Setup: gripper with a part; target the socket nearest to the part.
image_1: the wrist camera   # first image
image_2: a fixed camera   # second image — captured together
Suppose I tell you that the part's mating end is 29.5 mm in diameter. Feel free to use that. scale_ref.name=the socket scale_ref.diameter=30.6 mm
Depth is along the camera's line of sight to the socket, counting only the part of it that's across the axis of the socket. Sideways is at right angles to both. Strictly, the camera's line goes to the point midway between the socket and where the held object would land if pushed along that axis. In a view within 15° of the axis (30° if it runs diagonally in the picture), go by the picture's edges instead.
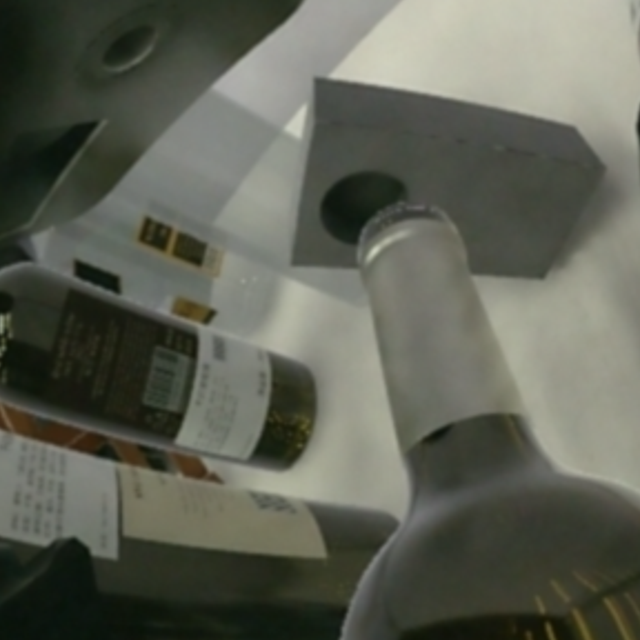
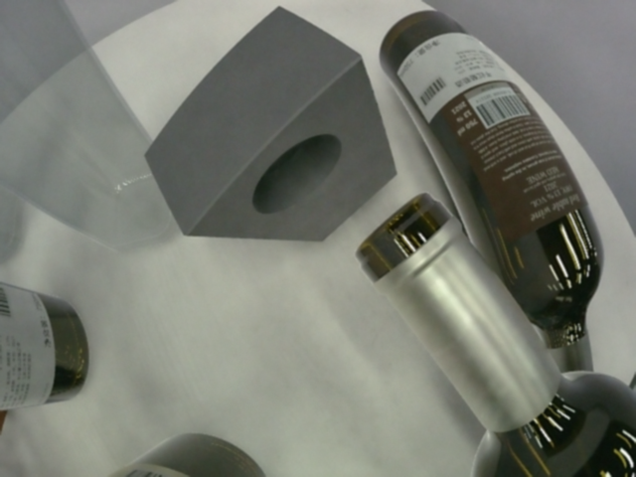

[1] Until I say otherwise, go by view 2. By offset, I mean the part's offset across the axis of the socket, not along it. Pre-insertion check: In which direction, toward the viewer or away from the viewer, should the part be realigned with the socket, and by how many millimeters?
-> Toward the viewer, 6.1 mm
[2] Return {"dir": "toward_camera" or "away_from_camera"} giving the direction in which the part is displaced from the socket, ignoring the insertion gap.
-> {"dir": "away_from_camera"}
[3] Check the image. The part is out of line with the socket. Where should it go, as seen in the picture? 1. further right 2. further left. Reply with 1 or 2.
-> 2
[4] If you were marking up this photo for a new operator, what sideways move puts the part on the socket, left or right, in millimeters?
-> Left, 10.5 mm
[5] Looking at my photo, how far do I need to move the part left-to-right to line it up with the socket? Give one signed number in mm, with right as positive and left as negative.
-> -10.5 mm
